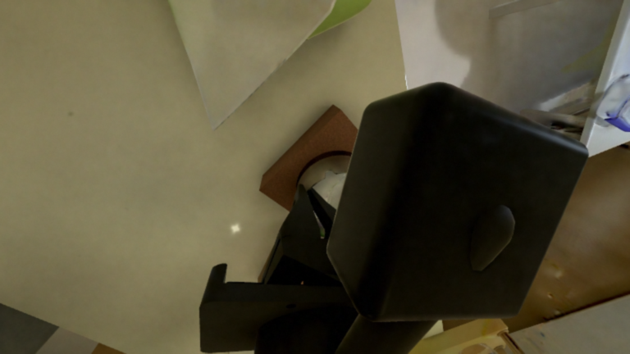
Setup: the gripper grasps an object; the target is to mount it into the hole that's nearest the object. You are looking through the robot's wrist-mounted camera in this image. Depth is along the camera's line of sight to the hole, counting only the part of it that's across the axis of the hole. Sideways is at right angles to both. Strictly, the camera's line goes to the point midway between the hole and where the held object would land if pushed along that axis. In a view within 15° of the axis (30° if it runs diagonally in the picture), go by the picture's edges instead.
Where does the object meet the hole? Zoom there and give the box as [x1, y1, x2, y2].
[270, 100, 400, 230]
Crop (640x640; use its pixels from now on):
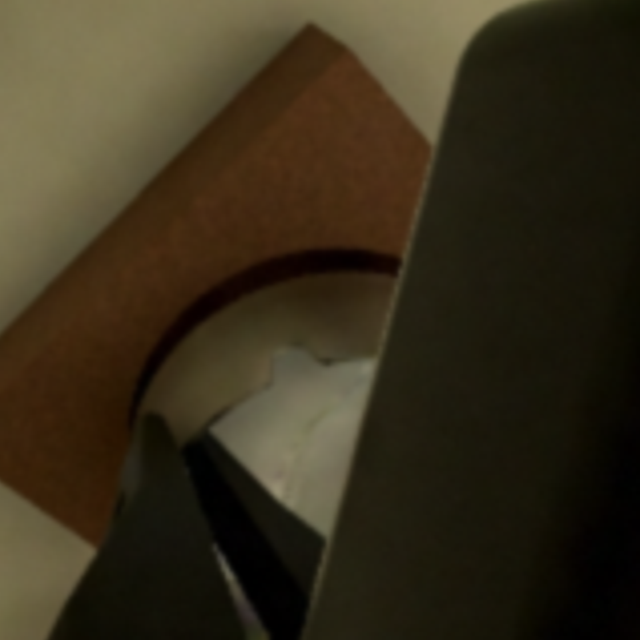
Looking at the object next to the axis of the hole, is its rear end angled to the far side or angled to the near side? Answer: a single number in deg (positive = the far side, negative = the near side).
5
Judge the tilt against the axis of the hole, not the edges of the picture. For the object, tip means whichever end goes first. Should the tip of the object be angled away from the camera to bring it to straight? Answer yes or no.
yes
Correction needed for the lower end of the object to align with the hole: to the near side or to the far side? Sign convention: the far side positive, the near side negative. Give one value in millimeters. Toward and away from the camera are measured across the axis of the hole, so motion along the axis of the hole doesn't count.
0.4
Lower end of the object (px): (320, 438)
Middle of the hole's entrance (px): (318, 426)
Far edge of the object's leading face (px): (371, 560)
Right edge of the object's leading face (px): (500, 367)
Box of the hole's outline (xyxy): [128, 248, 499, 574]
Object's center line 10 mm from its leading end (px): (332, 468)
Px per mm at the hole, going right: 4.6
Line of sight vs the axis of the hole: 34 degrees
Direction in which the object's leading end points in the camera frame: [-0.14, -0.55, 0.83]
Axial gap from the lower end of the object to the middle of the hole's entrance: 5.3 mm
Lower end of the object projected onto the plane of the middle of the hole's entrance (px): (315, 426)
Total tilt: 5 degrees
